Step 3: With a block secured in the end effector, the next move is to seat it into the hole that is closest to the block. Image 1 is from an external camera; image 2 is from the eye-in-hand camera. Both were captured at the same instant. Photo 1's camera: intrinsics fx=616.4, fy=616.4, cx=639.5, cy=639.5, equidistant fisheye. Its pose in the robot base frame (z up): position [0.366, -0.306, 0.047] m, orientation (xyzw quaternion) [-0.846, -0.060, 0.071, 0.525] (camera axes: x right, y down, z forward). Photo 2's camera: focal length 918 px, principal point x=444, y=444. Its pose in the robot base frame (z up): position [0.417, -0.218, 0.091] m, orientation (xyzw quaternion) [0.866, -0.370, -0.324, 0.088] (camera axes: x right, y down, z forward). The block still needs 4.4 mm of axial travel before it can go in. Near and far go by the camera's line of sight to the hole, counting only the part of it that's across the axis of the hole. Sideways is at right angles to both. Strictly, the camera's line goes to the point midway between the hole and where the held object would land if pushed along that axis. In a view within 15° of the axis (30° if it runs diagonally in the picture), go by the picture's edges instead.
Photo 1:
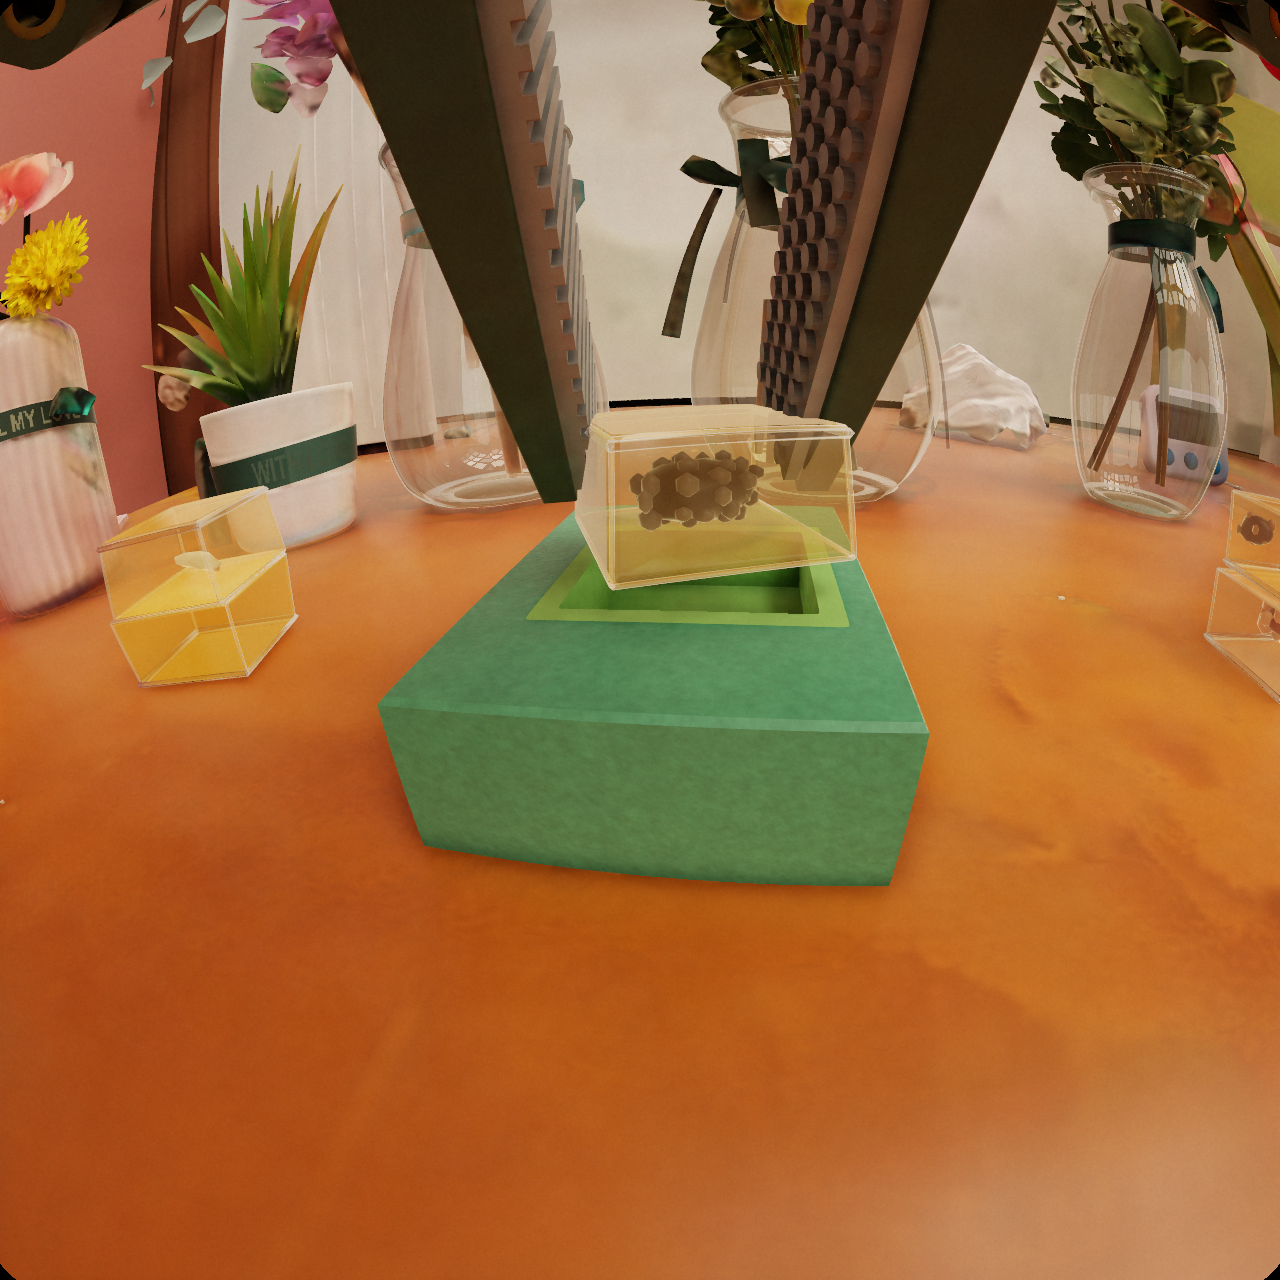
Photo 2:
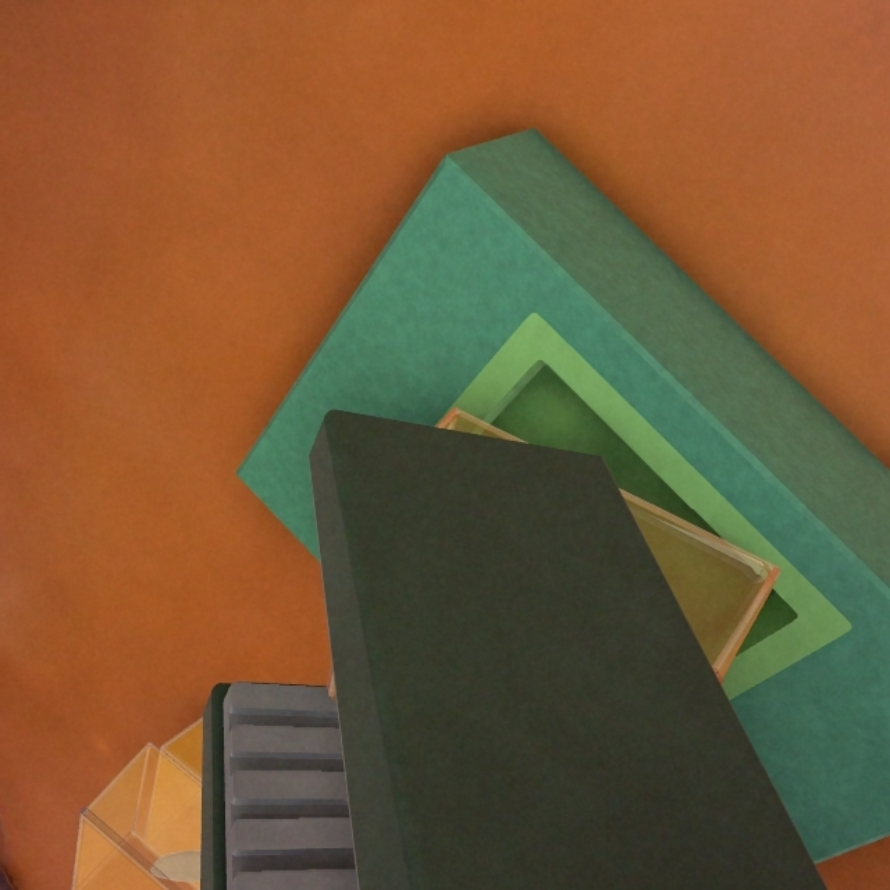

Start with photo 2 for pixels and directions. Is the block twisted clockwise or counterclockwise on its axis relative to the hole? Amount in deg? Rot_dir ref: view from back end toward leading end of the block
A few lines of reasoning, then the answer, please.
Across its leading end, its midline runs from x=423, y=525 to x=717, y=687
Matched to the hole, that would run from x=445, y=483 to x=681, y=723
So it's rolled about 23° counterclockwise
Answer: 23° counterclockwise
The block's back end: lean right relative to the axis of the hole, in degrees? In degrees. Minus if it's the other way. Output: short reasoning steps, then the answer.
Leading end at x=561, y=601
10 mm back along its center line: x=516, y=662
If it were straight, that would be at x=516, y=662
The difference has a component of 0.3 px right
At about 11.74 px/mm, that's 0.3 / 11.74 = 0.0 mm
Its back end leans asin(0.0 / 10) = 0° that way
Answer: 0
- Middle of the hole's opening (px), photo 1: x=698, y=563
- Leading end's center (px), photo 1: x=699, y=535
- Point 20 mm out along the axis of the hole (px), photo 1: x=693, y=416
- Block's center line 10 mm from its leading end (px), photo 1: x=697, y=460
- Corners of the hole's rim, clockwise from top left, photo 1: x=615, y=530, x=801, y=532, x=820, y=614, x=557, y=608
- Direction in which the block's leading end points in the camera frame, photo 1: [0.06, 0.90, 0.44]
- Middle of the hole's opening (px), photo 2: x=566, y=569
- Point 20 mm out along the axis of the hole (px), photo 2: x=471, y=689
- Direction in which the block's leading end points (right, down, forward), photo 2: [0.49, -0.39, 0.77]
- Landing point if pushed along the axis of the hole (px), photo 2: x=579, y=578
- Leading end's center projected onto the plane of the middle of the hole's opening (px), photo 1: x=700, y=567
